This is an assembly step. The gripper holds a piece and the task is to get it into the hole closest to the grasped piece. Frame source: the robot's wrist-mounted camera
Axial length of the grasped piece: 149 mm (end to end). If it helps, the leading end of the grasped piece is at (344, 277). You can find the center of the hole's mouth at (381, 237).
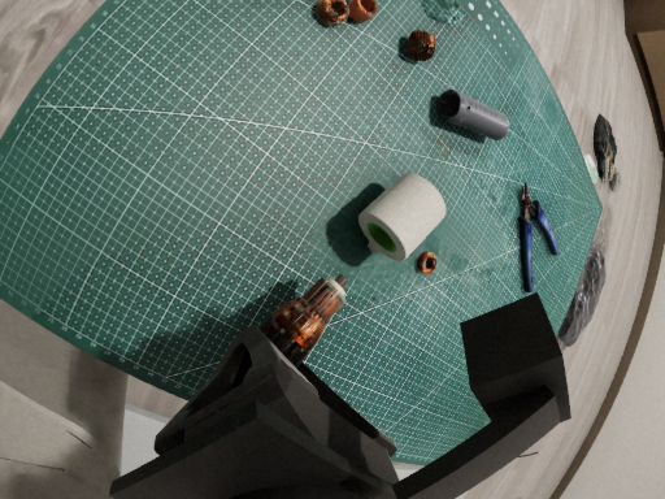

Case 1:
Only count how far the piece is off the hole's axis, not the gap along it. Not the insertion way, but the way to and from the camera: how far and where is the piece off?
10 mm too close to the camera
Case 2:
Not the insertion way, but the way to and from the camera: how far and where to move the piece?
10 mm farther from the camera
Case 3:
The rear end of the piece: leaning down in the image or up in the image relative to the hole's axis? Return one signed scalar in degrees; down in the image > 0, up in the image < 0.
+1.6
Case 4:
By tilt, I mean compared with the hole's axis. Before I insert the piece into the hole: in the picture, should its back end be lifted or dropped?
Lifted
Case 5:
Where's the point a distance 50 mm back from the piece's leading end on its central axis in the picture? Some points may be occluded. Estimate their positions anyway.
(280, 342)
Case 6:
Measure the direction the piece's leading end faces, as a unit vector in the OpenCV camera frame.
[0.69, -0.68, 0.24]
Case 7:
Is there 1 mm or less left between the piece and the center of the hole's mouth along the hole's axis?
no
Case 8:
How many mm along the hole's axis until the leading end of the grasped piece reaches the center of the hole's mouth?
36 mm
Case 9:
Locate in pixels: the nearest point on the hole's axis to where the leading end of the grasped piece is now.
(339, 278)
